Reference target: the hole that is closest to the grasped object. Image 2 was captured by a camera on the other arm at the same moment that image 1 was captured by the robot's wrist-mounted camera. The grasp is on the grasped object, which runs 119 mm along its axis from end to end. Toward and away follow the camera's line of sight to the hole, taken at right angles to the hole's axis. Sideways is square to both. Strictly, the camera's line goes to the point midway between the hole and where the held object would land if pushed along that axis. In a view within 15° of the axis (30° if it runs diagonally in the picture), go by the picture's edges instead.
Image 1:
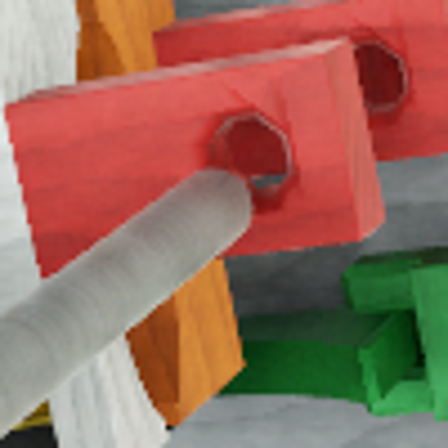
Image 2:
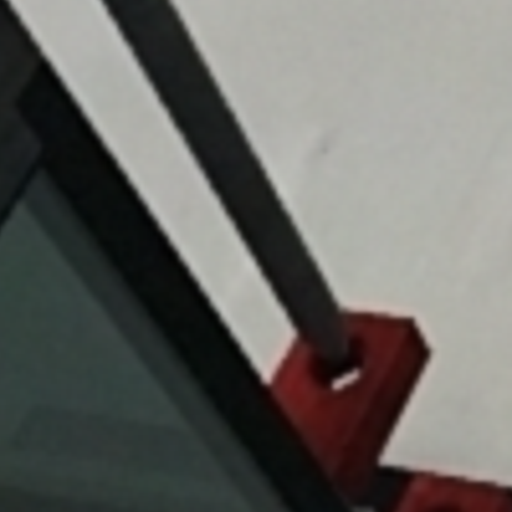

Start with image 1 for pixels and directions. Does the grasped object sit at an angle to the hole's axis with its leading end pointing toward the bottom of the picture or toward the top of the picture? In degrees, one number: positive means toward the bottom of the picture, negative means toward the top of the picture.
-1
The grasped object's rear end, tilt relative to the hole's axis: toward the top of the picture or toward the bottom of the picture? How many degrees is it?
Down, 1 degree
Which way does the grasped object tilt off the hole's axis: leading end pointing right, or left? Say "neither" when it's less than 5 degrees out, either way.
neither
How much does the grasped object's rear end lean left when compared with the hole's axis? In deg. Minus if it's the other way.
-1
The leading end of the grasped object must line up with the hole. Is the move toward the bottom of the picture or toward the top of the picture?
Up
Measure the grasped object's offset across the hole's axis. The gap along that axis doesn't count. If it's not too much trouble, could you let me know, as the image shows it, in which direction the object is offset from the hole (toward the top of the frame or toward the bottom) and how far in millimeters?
Toward the bottom of the frame, 2.4 mm
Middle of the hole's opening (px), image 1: (243, 162)
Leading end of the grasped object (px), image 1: (233, 191)
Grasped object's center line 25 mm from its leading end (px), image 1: (150, 256)
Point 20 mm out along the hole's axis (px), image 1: (175, 208)
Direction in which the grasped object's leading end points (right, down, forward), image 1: [0.46, -0.27, 0.85]
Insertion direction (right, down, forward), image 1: [0.47, -0.25, 0.85]
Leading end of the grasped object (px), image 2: (338, 354)
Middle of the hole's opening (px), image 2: (334, 362)
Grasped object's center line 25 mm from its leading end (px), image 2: (273, 240)
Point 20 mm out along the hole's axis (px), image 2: (281, 274)
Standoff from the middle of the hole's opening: 2.9 mm
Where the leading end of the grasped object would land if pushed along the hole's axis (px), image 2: (345, 366)
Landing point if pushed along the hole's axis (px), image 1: (242, 184)
